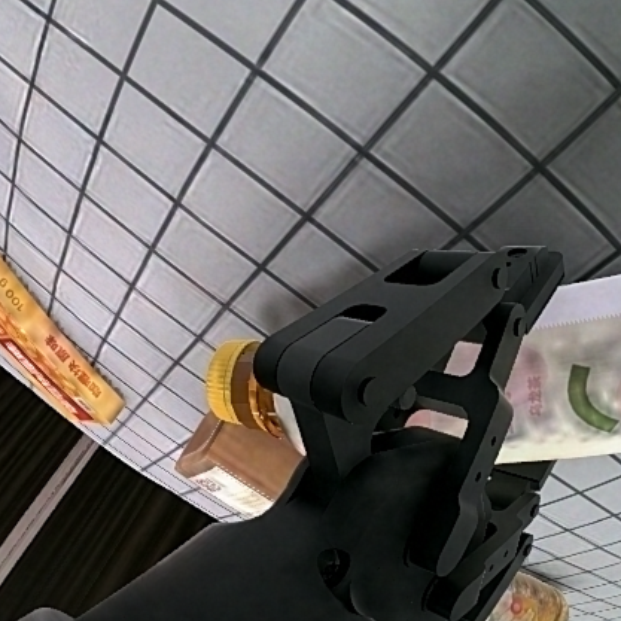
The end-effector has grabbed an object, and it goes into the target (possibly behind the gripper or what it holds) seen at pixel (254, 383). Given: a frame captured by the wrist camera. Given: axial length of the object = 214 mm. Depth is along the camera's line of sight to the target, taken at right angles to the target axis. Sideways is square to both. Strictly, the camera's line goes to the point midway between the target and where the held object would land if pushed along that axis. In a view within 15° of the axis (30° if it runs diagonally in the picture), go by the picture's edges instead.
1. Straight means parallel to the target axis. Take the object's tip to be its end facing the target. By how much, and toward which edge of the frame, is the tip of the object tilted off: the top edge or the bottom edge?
5° toward the bottom edge

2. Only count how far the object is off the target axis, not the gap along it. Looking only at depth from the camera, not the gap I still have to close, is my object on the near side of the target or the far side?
It's on the near side.

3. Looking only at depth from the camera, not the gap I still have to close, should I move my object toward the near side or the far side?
Toward the far side.

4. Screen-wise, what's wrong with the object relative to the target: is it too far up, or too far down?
It's too far down on the screen.

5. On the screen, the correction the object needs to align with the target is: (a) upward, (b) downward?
(a) upward

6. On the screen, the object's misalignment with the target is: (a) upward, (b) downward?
(b) downward

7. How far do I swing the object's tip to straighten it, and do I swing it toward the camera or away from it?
4°, toward the camera

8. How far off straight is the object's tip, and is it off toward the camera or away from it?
4°, away from the camera

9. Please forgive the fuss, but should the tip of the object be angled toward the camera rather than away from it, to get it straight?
Yes
